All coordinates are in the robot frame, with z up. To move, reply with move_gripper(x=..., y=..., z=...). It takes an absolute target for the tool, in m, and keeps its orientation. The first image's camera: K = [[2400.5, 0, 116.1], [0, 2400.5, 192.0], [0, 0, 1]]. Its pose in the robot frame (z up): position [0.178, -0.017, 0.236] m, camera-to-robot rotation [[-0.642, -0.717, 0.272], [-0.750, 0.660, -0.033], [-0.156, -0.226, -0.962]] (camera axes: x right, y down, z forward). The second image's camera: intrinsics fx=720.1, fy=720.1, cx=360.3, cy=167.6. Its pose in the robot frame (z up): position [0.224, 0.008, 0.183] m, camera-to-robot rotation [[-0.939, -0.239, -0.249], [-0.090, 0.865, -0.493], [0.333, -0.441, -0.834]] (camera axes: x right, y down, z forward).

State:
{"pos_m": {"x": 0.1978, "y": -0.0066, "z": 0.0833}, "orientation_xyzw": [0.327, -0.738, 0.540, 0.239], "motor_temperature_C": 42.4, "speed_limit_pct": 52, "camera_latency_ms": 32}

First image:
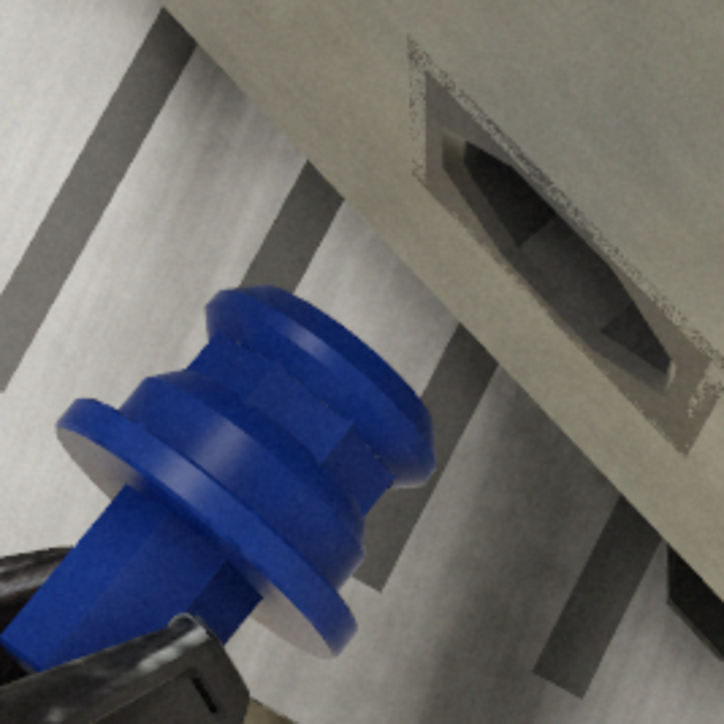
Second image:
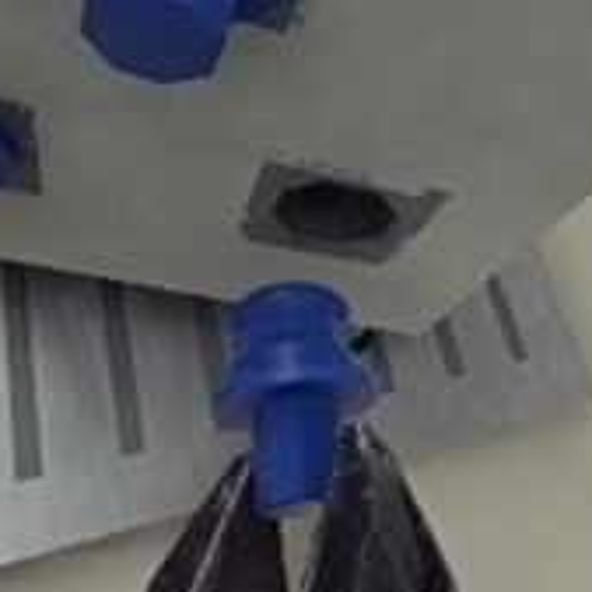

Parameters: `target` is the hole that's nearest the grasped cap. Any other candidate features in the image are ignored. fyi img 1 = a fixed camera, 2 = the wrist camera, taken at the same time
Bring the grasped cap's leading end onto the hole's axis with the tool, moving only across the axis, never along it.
move_gripper(x=0.1931, y=-0.0068, z=0.0865)
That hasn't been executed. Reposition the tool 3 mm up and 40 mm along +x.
move_gripper(x=0.2378, y=-0.0066, z=0.0863)
